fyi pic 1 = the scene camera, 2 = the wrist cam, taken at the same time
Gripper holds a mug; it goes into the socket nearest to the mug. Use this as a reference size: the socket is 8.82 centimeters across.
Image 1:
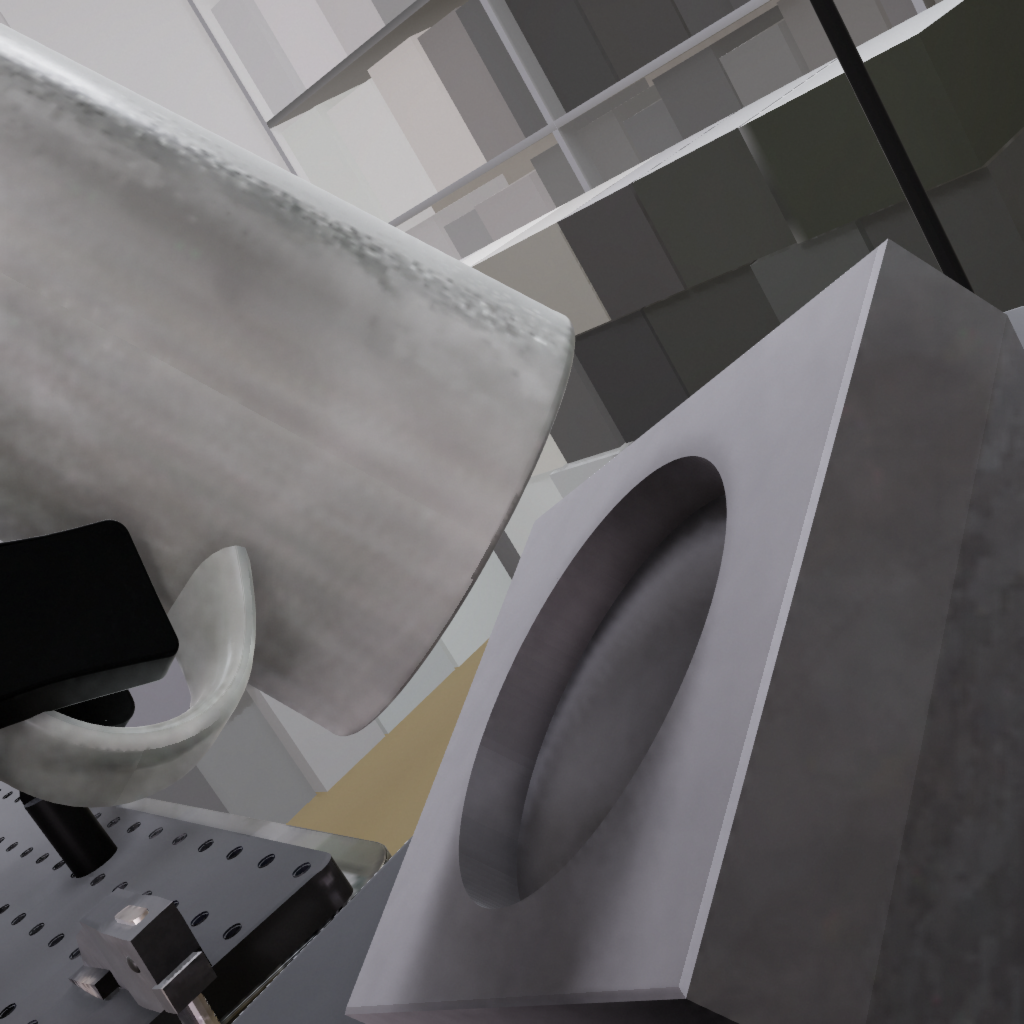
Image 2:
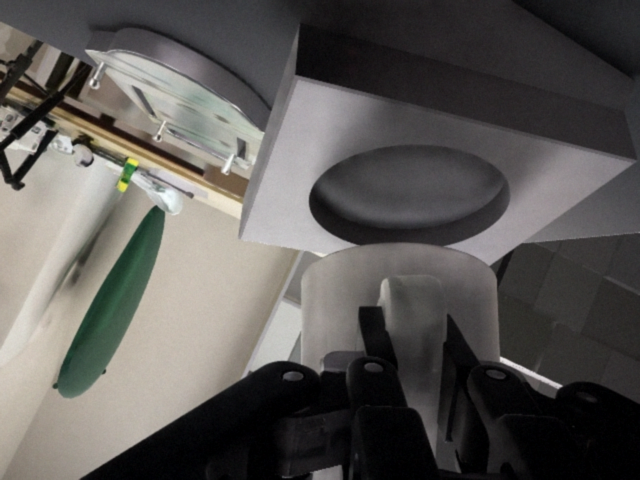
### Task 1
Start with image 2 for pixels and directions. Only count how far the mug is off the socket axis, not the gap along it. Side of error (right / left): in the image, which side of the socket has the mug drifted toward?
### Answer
Left

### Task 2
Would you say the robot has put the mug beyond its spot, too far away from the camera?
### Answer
Yes

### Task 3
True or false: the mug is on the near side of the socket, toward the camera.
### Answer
False

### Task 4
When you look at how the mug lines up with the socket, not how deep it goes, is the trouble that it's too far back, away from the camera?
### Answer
Yes
